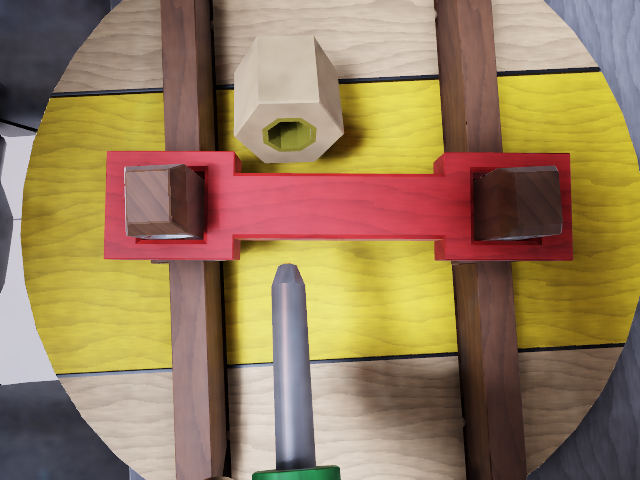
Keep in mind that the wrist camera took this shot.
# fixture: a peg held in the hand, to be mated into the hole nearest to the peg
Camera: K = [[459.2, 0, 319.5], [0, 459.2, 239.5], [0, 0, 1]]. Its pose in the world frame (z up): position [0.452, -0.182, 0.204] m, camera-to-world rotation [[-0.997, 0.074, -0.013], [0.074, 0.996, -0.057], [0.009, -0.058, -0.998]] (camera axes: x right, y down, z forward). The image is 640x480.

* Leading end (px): (287, 266)
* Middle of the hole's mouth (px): (289, 135)
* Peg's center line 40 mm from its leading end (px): (296, 478)
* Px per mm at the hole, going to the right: 4.0
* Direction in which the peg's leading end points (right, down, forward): [-0.07, -0.91, 0.41]
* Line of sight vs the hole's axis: 52°
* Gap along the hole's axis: 36.3 mm
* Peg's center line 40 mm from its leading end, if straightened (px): (297, 478)
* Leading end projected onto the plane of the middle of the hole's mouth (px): (281, 128)
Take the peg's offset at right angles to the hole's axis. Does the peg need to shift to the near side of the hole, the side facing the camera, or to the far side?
far
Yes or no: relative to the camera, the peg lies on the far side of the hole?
No
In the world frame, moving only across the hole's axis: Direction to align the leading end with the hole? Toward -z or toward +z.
-z
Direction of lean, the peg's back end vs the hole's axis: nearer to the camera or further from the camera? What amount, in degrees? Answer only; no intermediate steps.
0°
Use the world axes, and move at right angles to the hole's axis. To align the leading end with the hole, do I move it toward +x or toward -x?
-x
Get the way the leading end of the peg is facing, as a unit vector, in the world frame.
[0.00, -0.93, -0.36]
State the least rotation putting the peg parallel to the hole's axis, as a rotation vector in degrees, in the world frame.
[0, 0, 0]
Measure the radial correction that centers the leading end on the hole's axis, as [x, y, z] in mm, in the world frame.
[-1.8, 1.1, -2.9]
